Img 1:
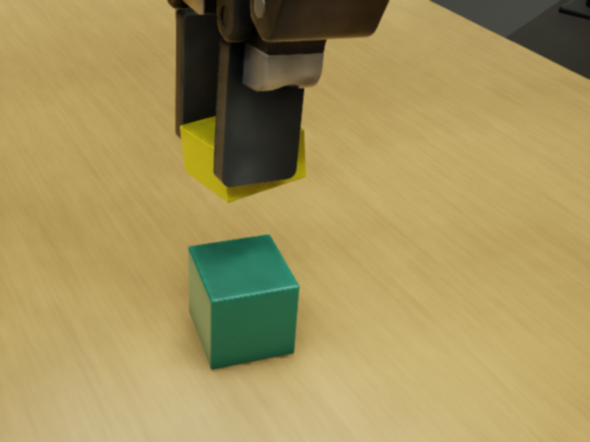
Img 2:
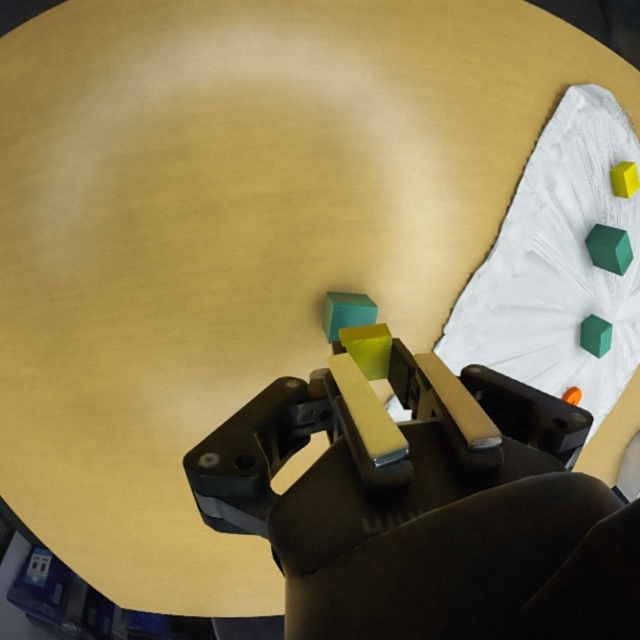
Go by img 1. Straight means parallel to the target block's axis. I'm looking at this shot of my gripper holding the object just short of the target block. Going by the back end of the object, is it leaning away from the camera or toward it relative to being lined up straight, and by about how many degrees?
Away from the camera, 5°
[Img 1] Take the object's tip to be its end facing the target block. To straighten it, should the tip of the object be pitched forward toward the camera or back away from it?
The tip should be pitched back away from the camera.
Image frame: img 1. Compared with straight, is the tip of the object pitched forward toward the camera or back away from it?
The tip is pitched forward toward the camera.
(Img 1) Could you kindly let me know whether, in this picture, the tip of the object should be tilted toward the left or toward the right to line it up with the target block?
The tip should be tilted toward the left.
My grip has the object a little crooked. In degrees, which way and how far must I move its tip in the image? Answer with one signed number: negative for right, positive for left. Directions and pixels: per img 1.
6°
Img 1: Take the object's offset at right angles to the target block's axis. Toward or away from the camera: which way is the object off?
Away from the camera
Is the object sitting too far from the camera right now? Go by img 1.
Yes
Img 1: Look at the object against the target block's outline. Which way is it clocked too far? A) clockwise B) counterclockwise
B
